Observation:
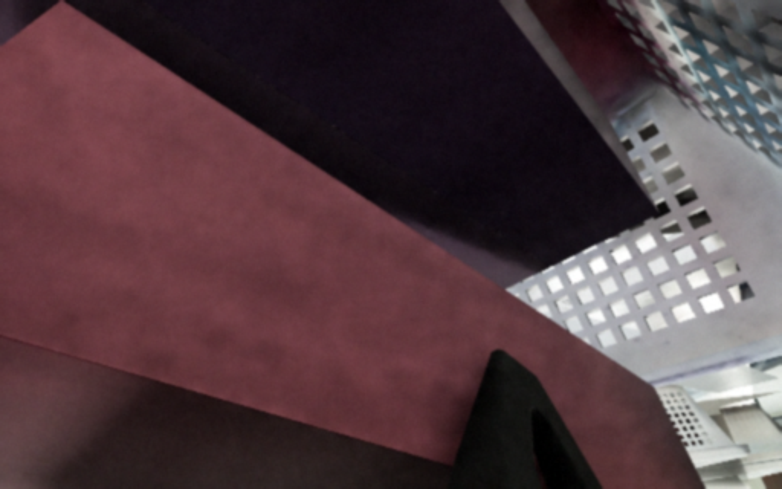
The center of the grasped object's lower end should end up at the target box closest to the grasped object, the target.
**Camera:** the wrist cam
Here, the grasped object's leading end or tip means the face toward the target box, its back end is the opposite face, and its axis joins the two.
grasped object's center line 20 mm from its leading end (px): [433, 383]
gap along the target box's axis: 47.8 mm
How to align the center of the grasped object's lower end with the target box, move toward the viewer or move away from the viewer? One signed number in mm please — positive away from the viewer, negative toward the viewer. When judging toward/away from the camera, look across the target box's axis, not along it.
0.9
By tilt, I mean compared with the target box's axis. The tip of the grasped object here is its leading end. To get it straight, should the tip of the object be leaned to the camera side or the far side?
Lean it 11.6° to the camera side.
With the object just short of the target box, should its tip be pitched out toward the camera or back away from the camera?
Out toward the camera
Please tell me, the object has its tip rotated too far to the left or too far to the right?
Too far to the right.
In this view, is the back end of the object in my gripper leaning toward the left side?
Yes
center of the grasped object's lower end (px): [424, 323]
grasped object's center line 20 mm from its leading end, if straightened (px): [435, 388]
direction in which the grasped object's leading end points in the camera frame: [-0.07, -0.71, 0.70]
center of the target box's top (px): [352, 210]
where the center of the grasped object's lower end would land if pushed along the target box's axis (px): [404, 202]
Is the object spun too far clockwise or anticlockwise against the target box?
anticlockwise
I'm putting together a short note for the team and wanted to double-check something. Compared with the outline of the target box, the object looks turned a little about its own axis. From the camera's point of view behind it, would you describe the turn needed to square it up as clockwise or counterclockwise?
Clockwise
